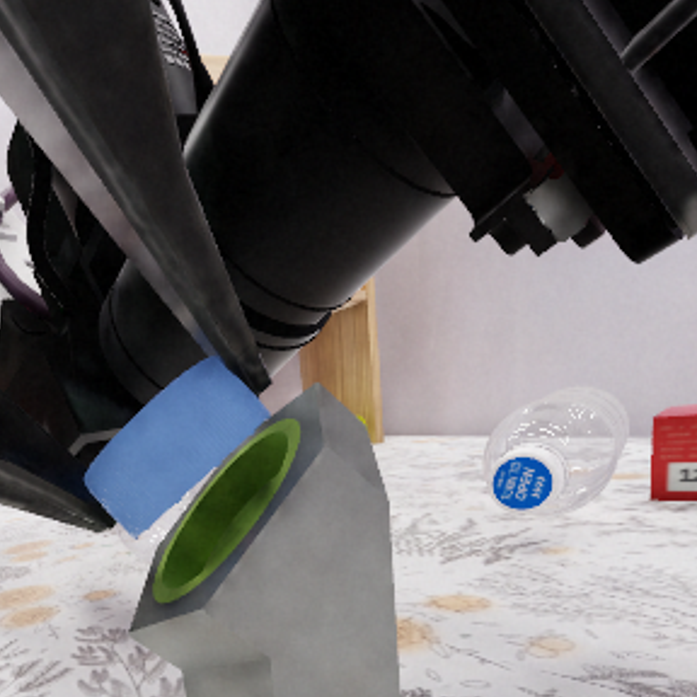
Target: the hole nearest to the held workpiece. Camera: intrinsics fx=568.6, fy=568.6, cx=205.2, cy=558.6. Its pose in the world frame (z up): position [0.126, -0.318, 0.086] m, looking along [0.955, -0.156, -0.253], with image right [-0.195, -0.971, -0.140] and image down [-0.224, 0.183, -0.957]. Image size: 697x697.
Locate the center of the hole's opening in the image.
[221, 508]
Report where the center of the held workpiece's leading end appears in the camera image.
[202, 478]
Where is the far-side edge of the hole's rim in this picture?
[204, 494]
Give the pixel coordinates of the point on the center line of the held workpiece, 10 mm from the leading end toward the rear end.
[164, 436]
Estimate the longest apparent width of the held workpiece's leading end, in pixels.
186
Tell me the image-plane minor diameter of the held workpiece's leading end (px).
4
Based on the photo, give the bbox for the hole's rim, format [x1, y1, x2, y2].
[162, 431, 288, 589]
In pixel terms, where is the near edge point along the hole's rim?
[243, 528]
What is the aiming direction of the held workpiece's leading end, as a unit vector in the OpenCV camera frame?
[0.67, 0.73, 0.12]
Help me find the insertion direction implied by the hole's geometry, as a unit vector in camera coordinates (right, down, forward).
[0.77, 0.57, 0.29]
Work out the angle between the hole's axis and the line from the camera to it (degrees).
75
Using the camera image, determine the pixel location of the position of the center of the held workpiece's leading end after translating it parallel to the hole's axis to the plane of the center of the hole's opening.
[229, 500]
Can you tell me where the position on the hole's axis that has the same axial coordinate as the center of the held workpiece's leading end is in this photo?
[194, 487]
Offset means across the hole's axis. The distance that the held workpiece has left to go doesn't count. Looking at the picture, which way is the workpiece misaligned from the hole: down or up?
Up
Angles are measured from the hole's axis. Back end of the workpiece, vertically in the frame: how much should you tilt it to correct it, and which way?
10°, down
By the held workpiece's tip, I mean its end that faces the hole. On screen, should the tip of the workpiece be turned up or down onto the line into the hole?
up
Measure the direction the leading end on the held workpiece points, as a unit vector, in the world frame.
[-0.18, -0.54, -0.82]
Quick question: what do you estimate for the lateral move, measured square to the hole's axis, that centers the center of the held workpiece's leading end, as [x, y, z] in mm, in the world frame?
[1.0, 1.6, -1.5]
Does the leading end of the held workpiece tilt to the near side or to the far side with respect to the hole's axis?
Near side
